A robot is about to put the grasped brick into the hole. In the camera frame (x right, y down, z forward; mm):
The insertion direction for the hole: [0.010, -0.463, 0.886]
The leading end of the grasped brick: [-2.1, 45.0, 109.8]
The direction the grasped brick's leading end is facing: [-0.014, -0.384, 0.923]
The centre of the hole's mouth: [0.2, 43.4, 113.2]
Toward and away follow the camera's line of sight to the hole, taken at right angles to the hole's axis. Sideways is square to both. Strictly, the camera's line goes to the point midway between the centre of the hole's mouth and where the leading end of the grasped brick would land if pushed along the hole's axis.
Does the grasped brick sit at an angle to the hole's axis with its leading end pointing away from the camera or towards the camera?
away
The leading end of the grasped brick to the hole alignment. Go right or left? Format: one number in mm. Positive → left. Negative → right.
-2.3
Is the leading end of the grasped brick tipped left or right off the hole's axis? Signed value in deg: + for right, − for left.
-1
